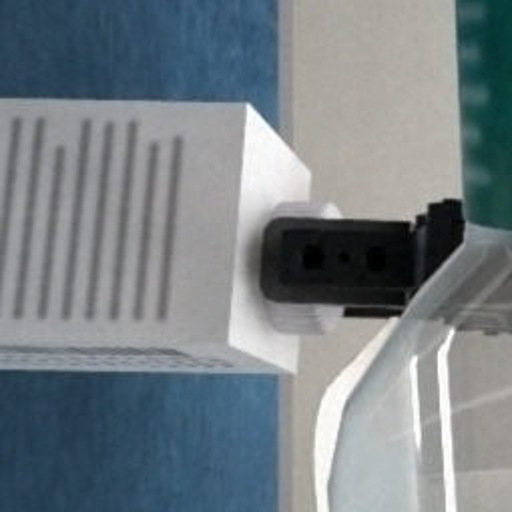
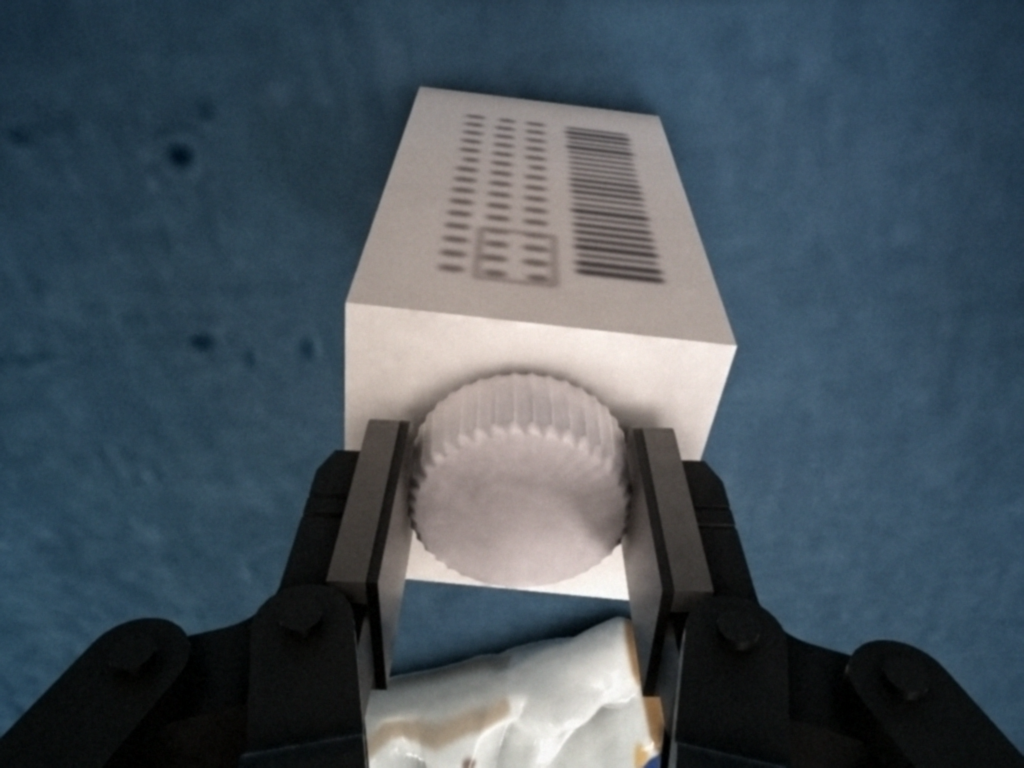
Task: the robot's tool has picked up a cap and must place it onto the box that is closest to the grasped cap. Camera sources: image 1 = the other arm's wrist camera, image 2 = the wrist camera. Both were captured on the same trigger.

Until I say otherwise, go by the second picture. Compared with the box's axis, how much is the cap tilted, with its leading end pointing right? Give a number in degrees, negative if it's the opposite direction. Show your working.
Leading end at [520, 459]
10 mm back along its center line: [520, 499]
If it were straight, that would be at [519, 499]
The difference has a component of 0.8 px right
At about 6.15 px/mm, that's 0.8 / 6.15 = 0.1 mm
Its back end leans asin(0.1 / 10) = 1° that way, so its leading end points left
Answer: -1
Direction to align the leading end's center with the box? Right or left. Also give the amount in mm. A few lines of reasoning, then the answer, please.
Leading end at [520, 459], box at [519, 471]
Gap along the axis ≈ 2.6 mm
Pushed straight on, it lands at [520, 449]
Its miss has a component of 0.4 px right
Scale that way ≈ 5.68 px/mm
Offset = 0.4 / 5.68 = 0.1 mm
Answer: left, 0.1 mm
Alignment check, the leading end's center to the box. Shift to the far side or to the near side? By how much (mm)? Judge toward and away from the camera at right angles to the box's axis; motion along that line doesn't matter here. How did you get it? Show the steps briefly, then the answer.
The second picture: leading end at [520, 459], box at [519, 471]
The first picture: leading end at [282, 267], box at [274, 248]
Let g be the gap along the axis, d the offset away from the second picture's camera, and s the offset to the right in the second picture
s ≈ 0.1 mm
In the second picture it looks -2.1 mm out along the axis: 0.66 g + 0.75 d = -2.1
In the first picture it looks 2.3 mm out along the axis: 0.96 g + 0.03 d - 0.28 s = 2.3
Solving: g = 2.6 mm, d = -5.1 mm
Answer: far side, 5.1 mm
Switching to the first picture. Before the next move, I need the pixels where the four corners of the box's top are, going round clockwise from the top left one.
[247, 102], [311, 172], [296, 374], [227, 344]
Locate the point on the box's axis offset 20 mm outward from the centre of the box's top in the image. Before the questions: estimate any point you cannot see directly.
[346, 250]
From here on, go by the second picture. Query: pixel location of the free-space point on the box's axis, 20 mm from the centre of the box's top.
[517, 555]
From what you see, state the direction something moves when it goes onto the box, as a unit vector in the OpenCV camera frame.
[0.02, -0.59, 0.81]
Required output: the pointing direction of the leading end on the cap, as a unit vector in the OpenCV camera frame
[0.01, -0.58, 0.81]
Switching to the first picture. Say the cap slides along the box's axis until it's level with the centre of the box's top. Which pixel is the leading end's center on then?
[273, 267]
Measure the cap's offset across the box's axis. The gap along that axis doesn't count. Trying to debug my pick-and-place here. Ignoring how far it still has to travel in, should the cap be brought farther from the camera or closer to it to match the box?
Farther
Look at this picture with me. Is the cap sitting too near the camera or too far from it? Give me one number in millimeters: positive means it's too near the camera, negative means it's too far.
+0.6 mm
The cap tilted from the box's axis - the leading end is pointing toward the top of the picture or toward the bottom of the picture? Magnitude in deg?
0°
